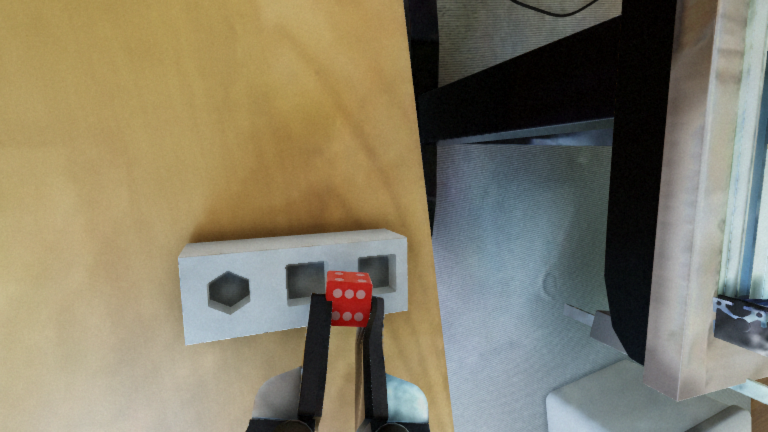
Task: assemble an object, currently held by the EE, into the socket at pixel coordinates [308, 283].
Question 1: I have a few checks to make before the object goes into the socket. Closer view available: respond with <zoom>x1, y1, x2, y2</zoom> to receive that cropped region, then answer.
<zoom>250, 160, 440, 350</zoom>
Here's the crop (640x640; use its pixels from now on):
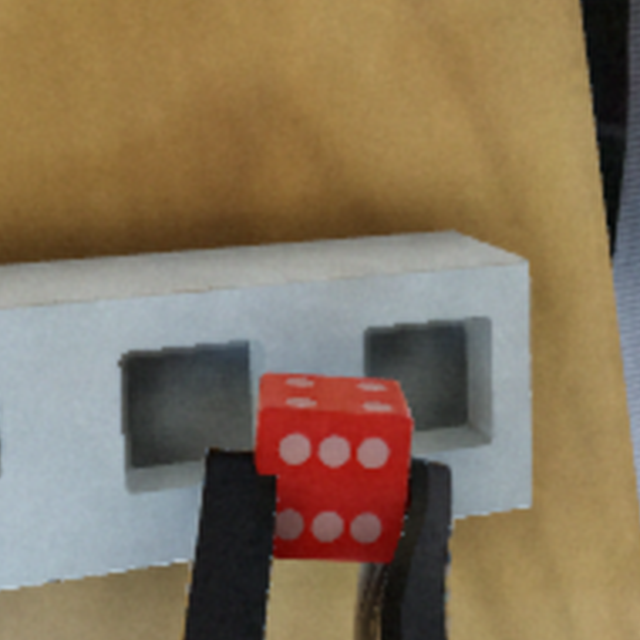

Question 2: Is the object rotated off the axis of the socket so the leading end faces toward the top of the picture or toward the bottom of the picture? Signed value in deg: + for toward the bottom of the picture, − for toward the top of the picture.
0

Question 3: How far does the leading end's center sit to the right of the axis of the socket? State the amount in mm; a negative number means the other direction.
+11.0

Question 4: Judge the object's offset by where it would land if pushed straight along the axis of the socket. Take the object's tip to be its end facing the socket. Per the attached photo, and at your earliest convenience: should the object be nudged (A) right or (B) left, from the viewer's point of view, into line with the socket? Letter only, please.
B

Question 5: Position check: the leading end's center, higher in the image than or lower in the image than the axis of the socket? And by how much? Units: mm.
0.5 mm higher

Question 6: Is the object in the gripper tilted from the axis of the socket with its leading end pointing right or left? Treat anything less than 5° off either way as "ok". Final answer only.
right

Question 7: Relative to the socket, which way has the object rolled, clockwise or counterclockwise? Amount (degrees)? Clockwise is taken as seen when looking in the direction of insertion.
7° clockwise

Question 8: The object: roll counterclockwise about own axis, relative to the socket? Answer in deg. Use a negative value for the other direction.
-7

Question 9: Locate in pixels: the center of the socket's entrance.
[196, 415]

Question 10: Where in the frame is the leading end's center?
[325, 441]

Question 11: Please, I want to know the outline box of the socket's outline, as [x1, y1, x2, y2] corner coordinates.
[118, 338, 269, 495]

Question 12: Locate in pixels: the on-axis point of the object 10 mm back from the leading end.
[328, 472]

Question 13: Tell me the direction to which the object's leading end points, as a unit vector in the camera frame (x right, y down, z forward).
[-0.13, -0.12, 0.98]

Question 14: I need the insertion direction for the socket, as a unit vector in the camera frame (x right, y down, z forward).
[-0.35, -0.11, 0.93]

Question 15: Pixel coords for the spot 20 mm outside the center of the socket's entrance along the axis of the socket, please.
[230, 468]

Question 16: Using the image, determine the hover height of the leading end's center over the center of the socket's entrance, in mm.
16.3

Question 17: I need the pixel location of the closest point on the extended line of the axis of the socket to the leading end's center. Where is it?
[223, 457]

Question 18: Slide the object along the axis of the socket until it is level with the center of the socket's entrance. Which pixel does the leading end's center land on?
[288, 402]

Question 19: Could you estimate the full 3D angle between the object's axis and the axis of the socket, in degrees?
13
